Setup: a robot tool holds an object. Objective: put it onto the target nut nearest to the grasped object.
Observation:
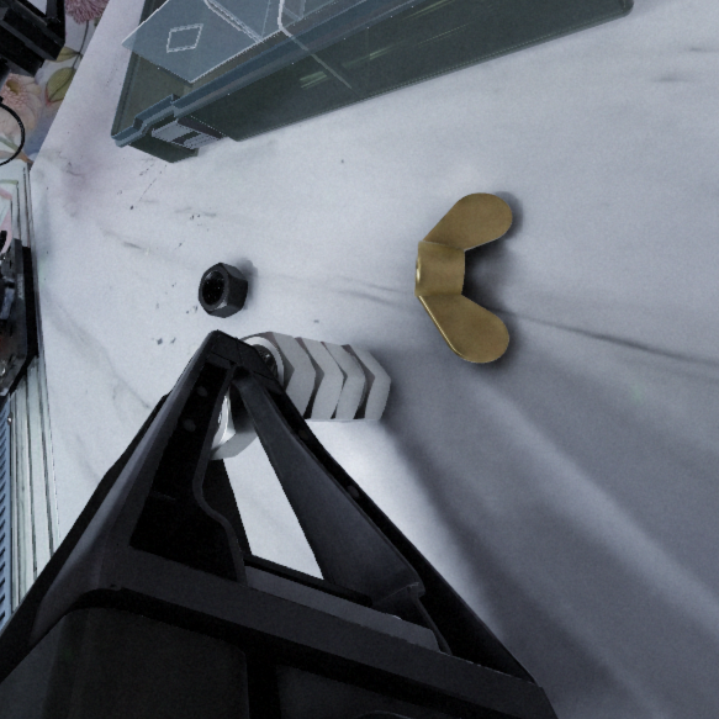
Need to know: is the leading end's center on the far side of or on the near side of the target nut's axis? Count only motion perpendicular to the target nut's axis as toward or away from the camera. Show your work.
Leading end at x=232, y=405, target nut at x=253, y=374
Gap along the axis ≈ 1.9 mm
Pushed straight on, it lands at x=237, y=405
Its miss has a component of 14.3 px to the far side
Scale that way ≈ 2.47 px/mm
Offset = 14.3 / 2.47 = 5.8 mm
Final answer: far side

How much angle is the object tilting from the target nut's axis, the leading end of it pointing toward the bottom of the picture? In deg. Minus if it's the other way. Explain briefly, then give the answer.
Leading end at x=232, y=405
10 mm back along its center line: x=206, y=406
If it were straight, that would be at x=206, y=403
The difference has a component of 3.6 px toward the bottom of the picture
At about 3.84 px/mm, that's 3.6 / 3.84 = 0.9 mm
Its rear end leans asin(0.9 / 10) = 5° that way, so its leading end points toward the top of the picture
Final answer: -5

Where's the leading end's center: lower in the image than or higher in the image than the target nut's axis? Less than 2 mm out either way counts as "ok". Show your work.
Leading end at x=232, y=405, target nut at x=253, y=374
Gap along the axis ≈ 1.9 mm
Pushed straight on, it lands at x=237, y=405
Its miss has a component of 32.9 px toward the bottom of the picture
Scale that way ≈ 3.62 px/mm
Offset = 32.9 / 3.62 = 9.1 mm
Final answer: lower
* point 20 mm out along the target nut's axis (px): x=200, y=367
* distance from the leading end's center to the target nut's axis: 10.8 mm
